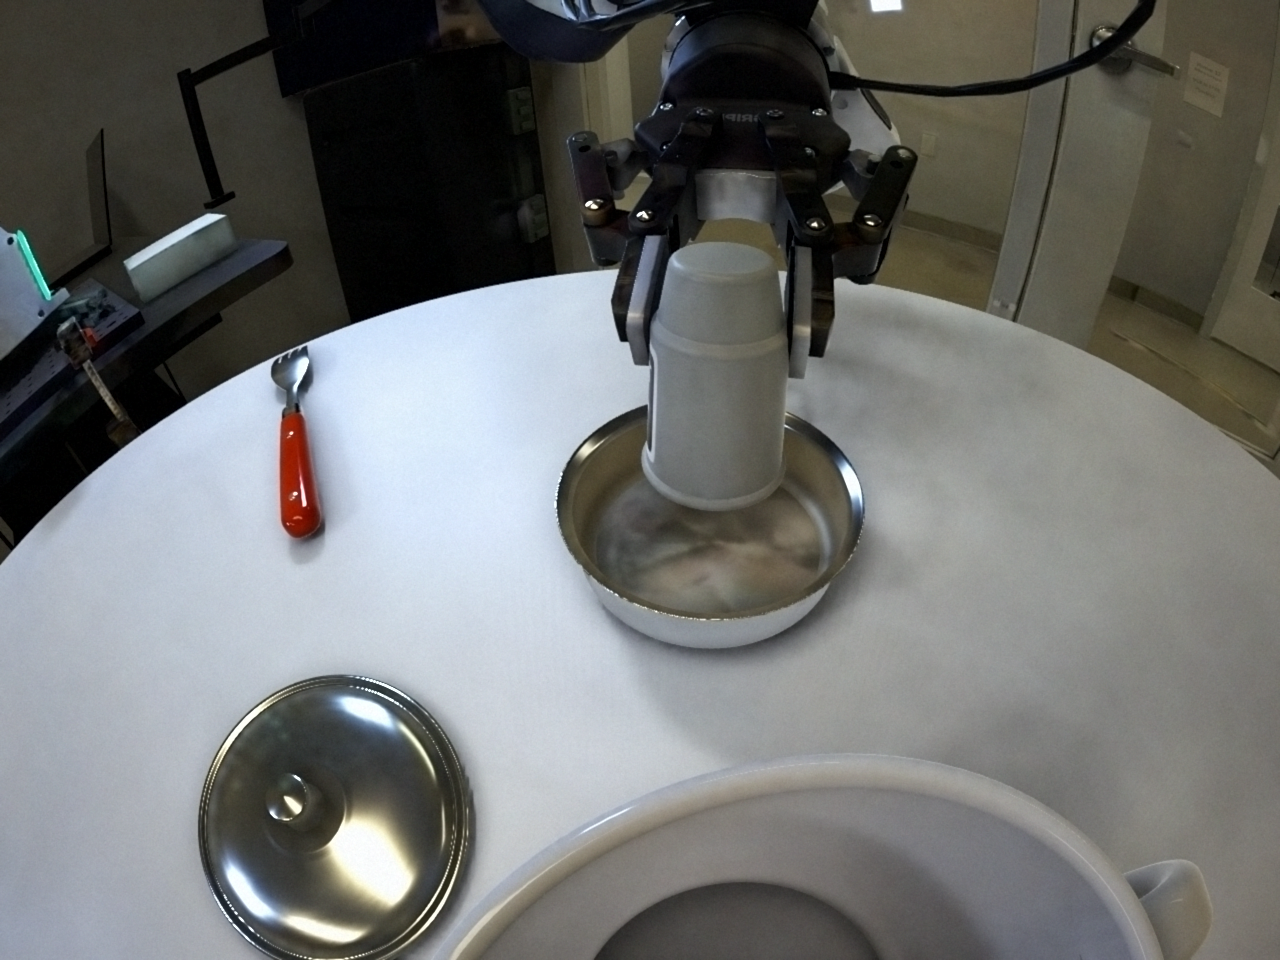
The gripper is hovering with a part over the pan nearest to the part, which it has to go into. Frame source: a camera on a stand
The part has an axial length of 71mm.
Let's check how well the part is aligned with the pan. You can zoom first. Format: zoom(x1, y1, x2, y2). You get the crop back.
zoom(390, 120, 1040, 770)
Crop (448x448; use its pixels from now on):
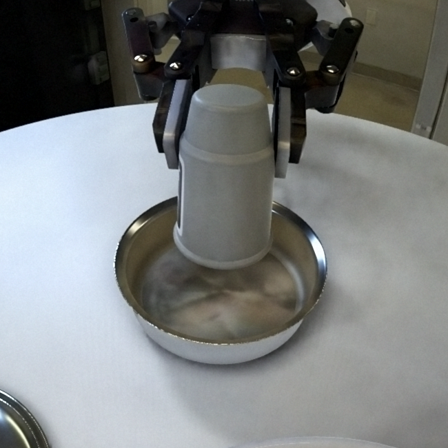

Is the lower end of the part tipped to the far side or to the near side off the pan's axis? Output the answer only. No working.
Near side

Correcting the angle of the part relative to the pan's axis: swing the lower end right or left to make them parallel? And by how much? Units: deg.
Right, 1°

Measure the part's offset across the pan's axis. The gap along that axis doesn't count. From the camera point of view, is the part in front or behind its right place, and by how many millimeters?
Behind, 7.9 mm

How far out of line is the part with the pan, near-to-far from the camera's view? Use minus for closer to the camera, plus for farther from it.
+7.9 mm

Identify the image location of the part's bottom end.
(222, 237)

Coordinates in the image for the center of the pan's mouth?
(221, 253)

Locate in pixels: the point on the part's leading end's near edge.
(221, 271)

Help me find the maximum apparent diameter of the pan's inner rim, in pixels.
207 px

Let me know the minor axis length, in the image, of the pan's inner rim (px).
149 px

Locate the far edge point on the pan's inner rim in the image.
(223, 191)

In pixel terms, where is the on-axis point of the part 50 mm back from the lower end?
(228, 141)

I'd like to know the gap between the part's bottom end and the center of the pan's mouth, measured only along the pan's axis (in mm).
2.8 mm

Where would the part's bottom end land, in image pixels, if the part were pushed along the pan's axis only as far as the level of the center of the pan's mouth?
(222, 241)

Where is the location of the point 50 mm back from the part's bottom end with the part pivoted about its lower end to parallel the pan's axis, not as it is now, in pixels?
(225, 143)
